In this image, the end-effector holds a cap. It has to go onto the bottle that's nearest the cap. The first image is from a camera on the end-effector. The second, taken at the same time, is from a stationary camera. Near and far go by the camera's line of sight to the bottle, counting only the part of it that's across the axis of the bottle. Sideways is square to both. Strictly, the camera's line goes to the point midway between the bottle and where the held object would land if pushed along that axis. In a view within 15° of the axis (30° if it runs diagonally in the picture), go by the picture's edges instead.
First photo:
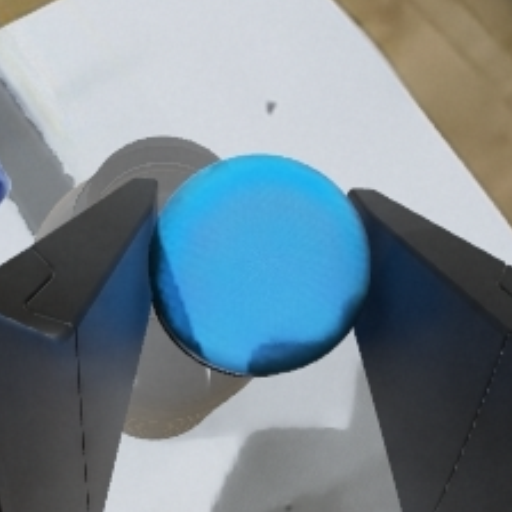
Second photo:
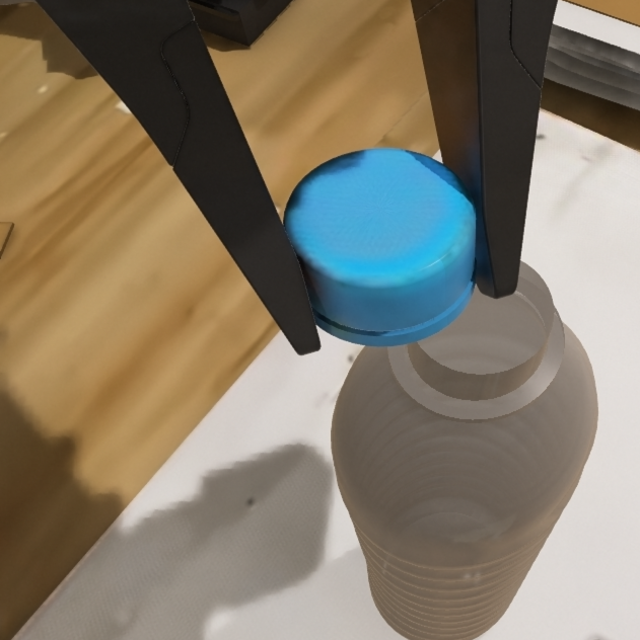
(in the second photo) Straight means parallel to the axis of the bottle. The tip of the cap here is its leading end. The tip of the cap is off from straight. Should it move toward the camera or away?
away
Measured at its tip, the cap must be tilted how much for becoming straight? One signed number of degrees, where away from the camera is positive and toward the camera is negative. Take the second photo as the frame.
+5.6°
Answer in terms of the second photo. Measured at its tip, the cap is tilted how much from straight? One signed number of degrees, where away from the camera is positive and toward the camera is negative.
-5.6°
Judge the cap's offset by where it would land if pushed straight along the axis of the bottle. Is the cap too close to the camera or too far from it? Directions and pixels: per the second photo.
Too far
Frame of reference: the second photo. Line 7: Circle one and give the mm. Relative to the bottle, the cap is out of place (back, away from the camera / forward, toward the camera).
Back, away from the camera, 7.1 mm
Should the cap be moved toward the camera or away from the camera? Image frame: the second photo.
toward the camera
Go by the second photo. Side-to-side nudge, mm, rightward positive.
16.4 mm
